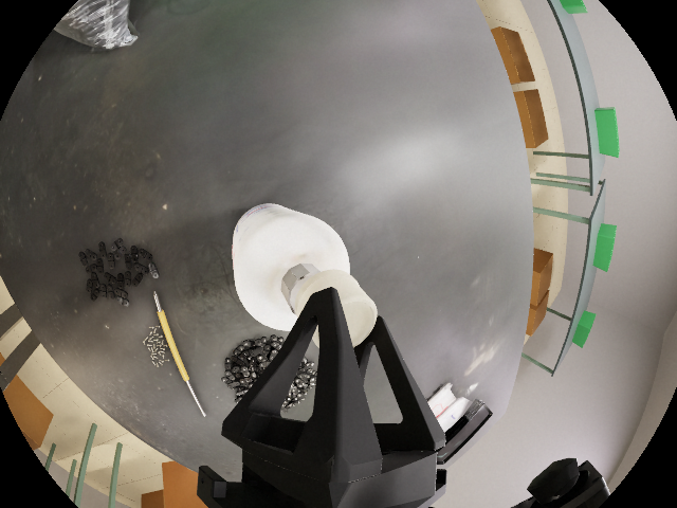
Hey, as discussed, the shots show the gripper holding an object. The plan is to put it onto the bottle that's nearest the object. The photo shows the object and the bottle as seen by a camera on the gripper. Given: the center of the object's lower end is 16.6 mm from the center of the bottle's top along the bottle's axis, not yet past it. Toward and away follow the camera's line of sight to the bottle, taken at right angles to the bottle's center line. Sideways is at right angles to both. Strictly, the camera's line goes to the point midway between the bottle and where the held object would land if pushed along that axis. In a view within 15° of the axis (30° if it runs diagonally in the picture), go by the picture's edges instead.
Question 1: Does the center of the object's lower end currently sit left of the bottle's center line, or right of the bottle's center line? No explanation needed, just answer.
right
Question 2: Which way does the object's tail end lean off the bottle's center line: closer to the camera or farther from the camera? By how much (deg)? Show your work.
If it were straight, the object would be seen about 34° from end-on
It's seen about 42° from end-on
Its tail end leans 42 - 34 = 8° farther from the camera, so its leading end points closer to the camera
=> 8° farther
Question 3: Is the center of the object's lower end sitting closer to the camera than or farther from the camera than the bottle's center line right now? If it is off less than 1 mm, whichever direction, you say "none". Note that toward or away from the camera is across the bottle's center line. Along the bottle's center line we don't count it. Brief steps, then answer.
Leading end at (327, 300), bottle at (312, 296)
Gap along the axis ≈ 16.6 mm
Pushed straight on, it lands at (317, 289)
Its miss has a component of 2.6 px closer to the camera
Scale that way ≈ 1.37 px/mm
Offset = 2.6 / 1.37 = 1.9 mm
=> closer
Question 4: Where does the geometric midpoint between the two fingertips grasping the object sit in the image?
(350, 306)
